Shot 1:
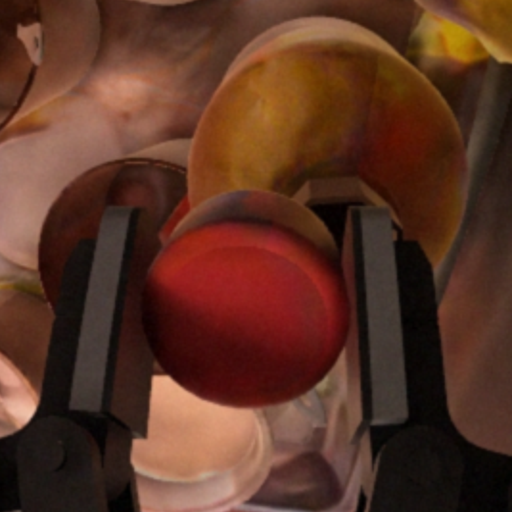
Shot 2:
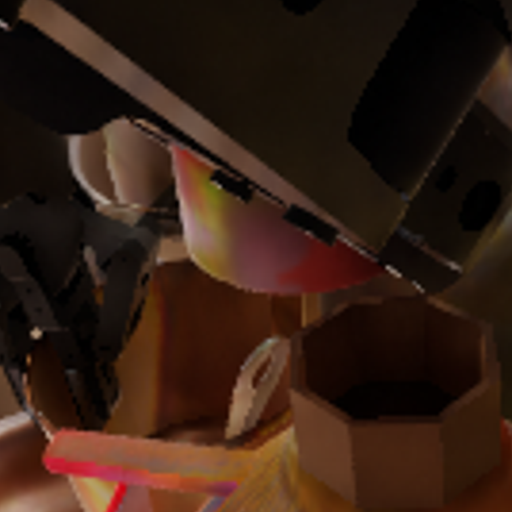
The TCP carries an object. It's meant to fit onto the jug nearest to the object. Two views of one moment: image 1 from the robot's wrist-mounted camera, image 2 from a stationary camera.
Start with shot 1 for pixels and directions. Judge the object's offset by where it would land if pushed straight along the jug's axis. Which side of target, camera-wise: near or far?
Near.
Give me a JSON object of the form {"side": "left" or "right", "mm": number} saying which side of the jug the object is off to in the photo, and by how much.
{"side": "left", "mm": 18.4}
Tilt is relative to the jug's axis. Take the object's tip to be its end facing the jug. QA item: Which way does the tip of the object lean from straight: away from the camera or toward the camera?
The tip leans 2° away from the camera.
